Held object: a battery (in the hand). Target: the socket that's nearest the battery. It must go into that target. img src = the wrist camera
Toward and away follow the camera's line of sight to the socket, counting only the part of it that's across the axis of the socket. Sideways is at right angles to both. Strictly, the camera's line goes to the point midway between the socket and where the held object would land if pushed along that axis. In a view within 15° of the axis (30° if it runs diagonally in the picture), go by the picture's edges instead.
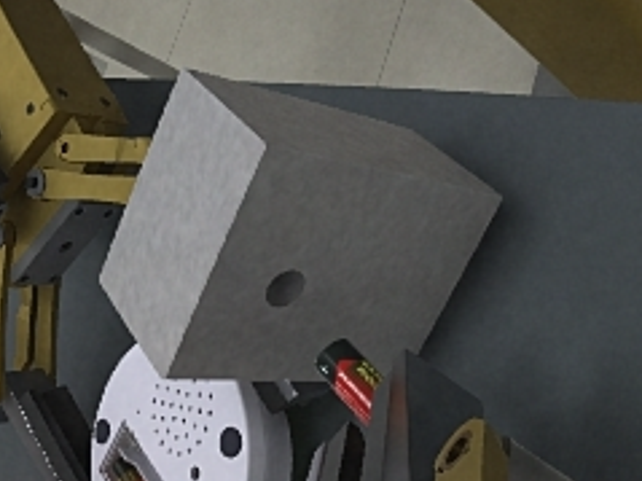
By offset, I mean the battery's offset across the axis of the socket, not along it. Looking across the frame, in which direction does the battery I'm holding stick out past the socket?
To the left.

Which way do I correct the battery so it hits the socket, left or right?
right

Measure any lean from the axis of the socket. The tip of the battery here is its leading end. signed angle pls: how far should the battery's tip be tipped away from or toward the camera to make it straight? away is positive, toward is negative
+12.0°

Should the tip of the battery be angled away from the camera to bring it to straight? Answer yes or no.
yes

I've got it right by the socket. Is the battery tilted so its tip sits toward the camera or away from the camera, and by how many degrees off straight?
Tip toward the camera, 12.0°

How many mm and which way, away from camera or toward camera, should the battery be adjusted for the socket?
4 mm toward the camera.

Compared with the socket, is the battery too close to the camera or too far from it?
Too far

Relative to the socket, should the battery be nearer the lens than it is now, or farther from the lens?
Nearer
